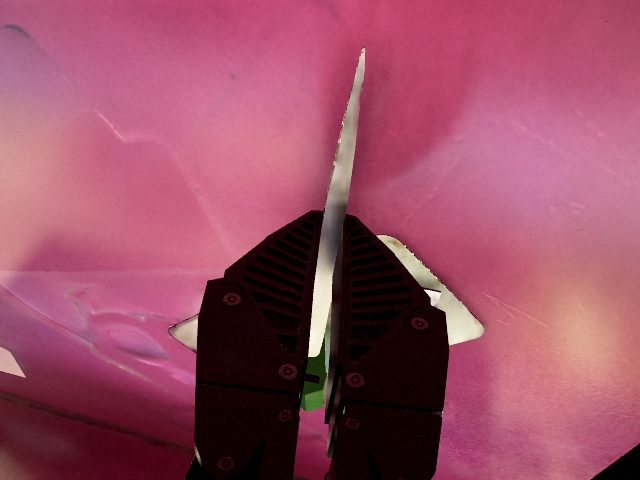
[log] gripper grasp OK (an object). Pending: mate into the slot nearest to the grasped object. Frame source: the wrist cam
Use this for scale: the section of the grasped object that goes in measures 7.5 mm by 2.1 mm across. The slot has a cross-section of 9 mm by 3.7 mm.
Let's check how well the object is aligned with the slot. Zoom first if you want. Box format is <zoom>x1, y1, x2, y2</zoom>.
<zoom>260, 290, 370, 400</zoom>
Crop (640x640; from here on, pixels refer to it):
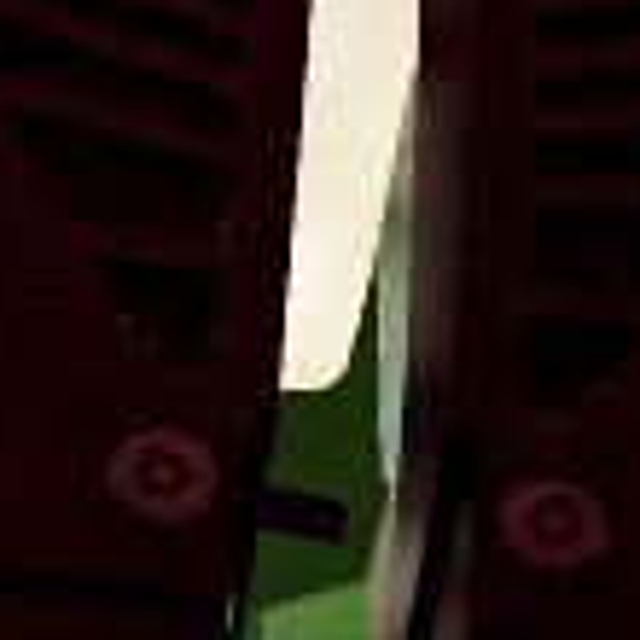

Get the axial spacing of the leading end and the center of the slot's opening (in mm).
16

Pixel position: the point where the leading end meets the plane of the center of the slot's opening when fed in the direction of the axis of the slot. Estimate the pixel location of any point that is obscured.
(298, 485)

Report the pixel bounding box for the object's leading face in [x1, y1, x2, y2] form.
[250, 366, 333, 391]

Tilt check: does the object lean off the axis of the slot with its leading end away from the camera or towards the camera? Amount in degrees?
4° towards

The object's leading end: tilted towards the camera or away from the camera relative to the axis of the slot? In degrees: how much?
4° towards

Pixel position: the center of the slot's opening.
(287, 511)

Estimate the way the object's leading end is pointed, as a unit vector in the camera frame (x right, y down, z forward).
[-0.12, 0.73, 0.68]

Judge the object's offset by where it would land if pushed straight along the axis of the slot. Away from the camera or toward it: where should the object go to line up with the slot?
Toward it

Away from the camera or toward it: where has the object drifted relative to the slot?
Away from it

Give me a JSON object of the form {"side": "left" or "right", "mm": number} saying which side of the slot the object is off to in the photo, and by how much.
{"side": "right", "mm": 1}

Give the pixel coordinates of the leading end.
(291, 378)

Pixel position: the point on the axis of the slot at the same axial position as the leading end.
(280, 406)

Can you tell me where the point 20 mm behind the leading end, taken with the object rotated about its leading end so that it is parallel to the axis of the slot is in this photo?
(282, 229)

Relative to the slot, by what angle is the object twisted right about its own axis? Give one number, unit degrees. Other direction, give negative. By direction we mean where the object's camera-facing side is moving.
+15

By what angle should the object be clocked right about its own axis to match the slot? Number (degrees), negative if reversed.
-15

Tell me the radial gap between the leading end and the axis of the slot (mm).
2
